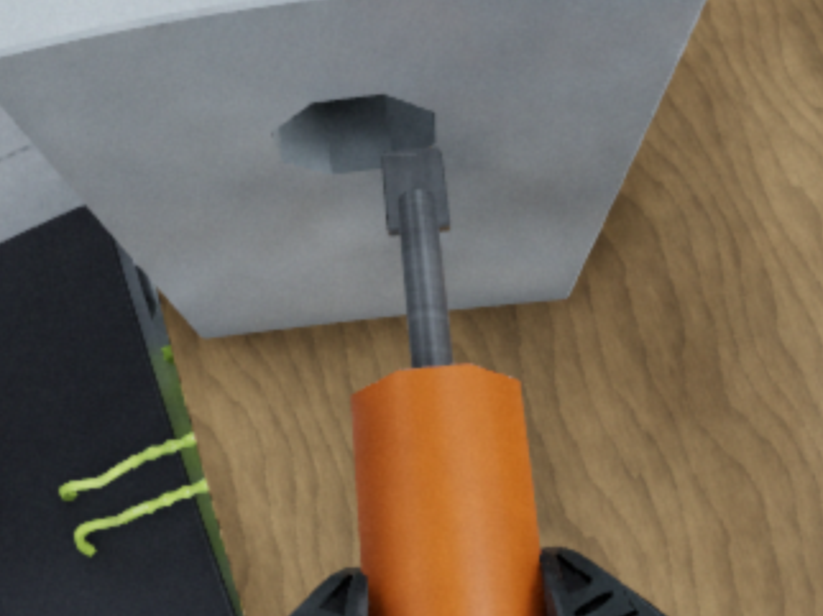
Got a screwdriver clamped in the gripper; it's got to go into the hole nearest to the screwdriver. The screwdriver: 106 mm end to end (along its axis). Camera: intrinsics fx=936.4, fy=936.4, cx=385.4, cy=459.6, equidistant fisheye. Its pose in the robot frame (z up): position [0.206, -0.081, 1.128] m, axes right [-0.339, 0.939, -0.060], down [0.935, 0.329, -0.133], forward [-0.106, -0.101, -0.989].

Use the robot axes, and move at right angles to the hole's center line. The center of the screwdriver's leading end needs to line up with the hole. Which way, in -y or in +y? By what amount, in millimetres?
-y, 6 mm
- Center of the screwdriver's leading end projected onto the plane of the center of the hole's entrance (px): [409, 139]
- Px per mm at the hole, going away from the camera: 3.5
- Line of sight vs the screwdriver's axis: 53°

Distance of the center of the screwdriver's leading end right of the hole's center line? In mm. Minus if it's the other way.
7

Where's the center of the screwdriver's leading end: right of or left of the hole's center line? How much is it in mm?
Right, 7 mm

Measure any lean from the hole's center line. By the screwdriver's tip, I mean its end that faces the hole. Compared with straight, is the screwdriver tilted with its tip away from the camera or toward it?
It's tilted with its tip away from the camera.

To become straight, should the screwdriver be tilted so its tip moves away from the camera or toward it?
It should be tilted so its tip moves toward the camera.
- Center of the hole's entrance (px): [355, 137]

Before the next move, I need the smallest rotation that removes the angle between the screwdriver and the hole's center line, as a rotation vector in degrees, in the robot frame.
[-5, 10, 1]
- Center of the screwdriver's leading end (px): [410, 150]
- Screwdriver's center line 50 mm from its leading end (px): [446, 515]
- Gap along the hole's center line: 2 mm

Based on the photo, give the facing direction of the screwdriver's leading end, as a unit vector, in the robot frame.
[-0.89, -0.41, -0.19]

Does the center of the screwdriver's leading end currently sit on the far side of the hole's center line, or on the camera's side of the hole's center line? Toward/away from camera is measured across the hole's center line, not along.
Far side

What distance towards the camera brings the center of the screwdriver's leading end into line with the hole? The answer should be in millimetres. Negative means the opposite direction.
2
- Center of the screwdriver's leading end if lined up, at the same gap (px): [356, 148]

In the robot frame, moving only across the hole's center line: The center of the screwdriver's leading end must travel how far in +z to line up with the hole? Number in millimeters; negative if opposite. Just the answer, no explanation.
2
